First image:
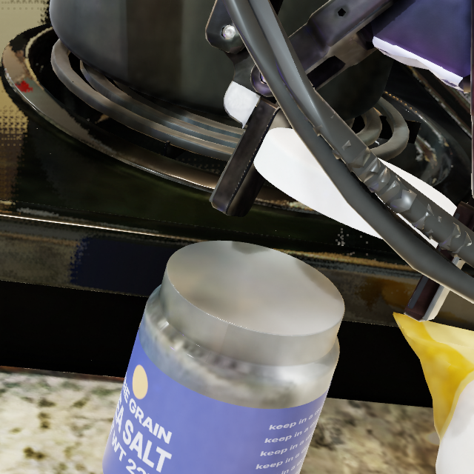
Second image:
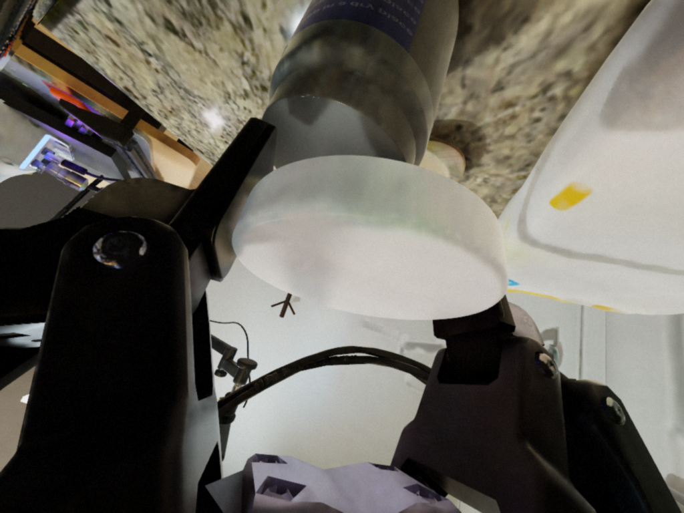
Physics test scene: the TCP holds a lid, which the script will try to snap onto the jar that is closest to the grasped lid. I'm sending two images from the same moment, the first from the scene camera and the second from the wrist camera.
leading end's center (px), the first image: (350, 202)
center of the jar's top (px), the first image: (256, 284)
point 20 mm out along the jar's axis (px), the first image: (272, 227)
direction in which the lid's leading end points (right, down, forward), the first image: [-0.38, 0.89, 0.26]
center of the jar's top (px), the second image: (332, 172)
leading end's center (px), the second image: (361, 253)
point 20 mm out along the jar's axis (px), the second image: (314, 217)
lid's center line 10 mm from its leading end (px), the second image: (355, 285)
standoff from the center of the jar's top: 30.9 mm
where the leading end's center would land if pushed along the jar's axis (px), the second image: (389, 167)
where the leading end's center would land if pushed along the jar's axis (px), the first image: (322, 288)
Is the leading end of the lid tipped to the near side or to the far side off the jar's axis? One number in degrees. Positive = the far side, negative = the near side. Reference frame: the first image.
-10.0
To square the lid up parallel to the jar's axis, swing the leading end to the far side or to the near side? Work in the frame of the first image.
far side
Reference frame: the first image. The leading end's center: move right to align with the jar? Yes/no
no
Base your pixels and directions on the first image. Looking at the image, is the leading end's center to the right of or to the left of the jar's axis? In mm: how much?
20.5 mm right
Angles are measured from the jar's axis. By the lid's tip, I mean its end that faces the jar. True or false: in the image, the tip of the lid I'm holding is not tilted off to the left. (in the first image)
False
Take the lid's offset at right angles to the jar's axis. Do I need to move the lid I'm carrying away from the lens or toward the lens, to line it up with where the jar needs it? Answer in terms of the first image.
I need to move it toward the lens.
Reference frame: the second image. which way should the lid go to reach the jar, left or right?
left
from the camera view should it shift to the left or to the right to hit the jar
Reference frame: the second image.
to the left
